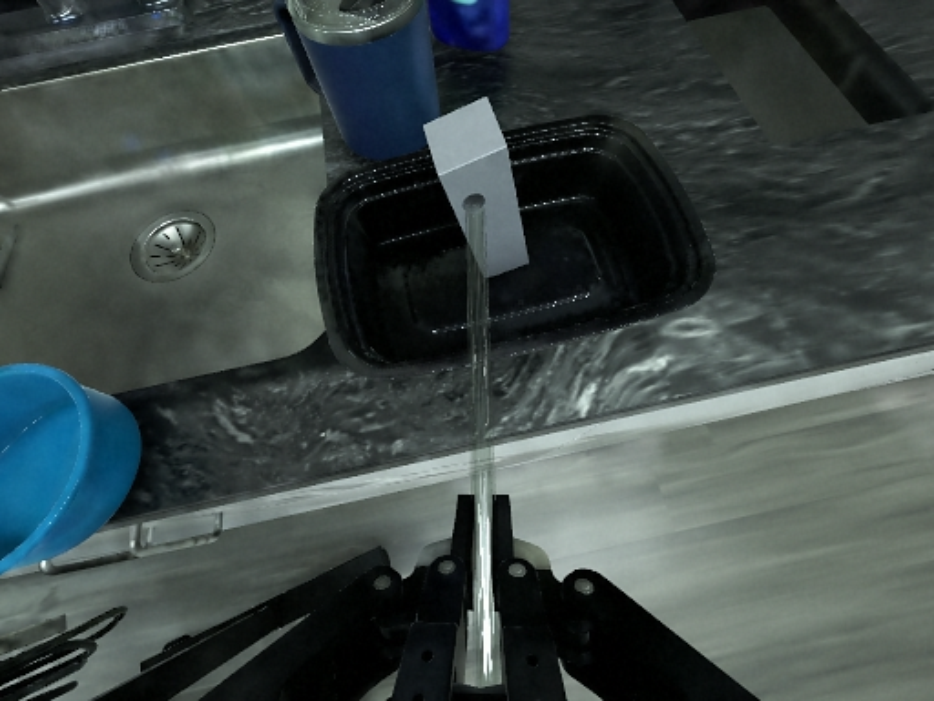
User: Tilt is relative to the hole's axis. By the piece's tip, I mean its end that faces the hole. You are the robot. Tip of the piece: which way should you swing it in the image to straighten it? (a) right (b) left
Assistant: b
